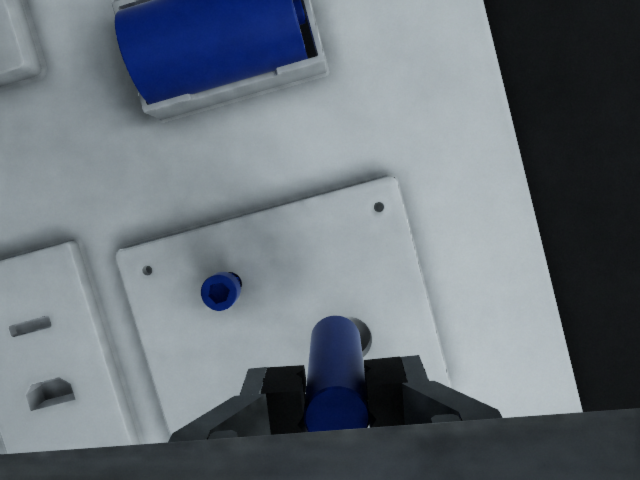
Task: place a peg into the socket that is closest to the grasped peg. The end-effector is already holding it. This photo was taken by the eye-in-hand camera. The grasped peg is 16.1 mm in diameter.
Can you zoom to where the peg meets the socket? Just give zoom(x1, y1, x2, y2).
zoom(240, 240, 480, 480)
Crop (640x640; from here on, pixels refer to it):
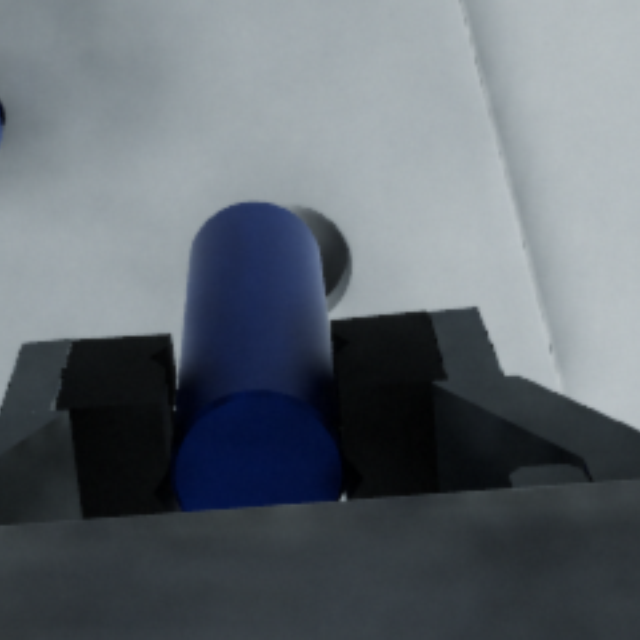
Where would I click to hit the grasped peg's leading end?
(254, 261)
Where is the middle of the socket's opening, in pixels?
(289, 265)
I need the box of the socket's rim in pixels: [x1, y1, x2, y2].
[229, 206, 350, 325]
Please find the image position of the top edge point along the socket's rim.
(290, 205)
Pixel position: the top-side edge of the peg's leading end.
(254, 199)
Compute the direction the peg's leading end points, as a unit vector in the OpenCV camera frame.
[0.02, -0.22, 0.98]
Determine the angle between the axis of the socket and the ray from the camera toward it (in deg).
15.4
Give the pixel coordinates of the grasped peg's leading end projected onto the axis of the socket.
(293, 325)
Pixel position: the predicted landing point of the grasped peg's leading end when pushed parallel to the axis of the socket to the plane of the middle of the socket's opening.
(255, 210)
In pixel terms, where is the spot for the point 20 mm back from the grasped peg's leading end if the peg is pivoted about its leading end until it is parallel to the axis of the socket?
(253, 310)
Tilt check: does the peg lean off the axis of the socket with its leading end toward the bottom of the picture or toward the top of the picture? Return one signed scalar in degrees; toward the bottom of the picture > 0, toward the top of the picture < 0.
-7.5
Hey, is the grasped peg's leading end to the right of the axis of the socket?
no
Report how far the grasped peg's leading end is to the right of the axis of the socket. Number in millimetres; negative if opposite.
-5
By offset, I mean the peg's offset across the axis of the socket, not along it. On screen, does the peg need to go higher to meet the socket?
No
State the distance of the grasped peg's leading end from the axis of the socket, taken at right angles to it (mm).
9
